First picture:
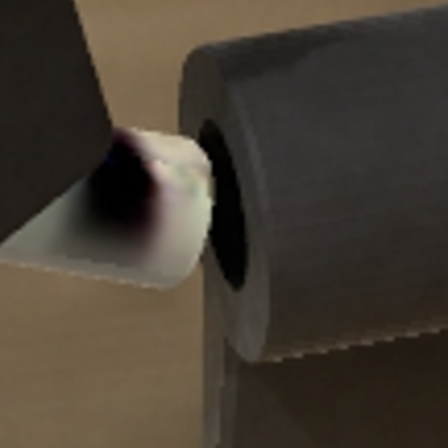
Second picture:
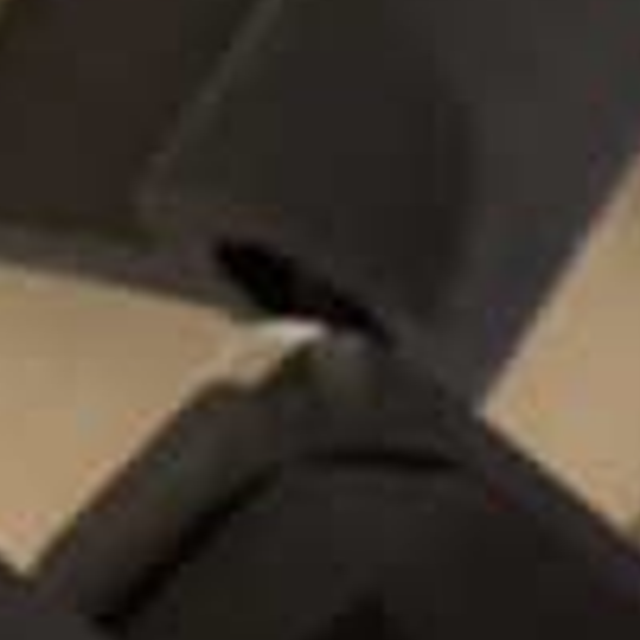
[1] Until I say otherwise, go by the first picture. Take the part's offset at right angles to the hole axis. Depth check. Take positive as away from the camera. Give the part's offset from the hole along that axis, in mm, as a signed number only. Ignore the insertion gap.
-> -2.6

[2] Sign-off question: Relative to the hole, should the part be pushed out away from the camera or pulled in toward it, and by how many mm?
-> Out away from the camera, 2.6 mm

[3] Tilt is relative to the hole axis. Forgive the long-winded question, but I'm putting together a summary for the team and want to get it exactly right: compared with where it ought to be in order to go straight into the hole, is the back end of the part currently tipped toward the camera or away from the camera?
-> Toward

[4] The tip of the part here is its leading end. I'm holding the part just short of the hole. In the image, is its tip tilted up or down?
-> Down
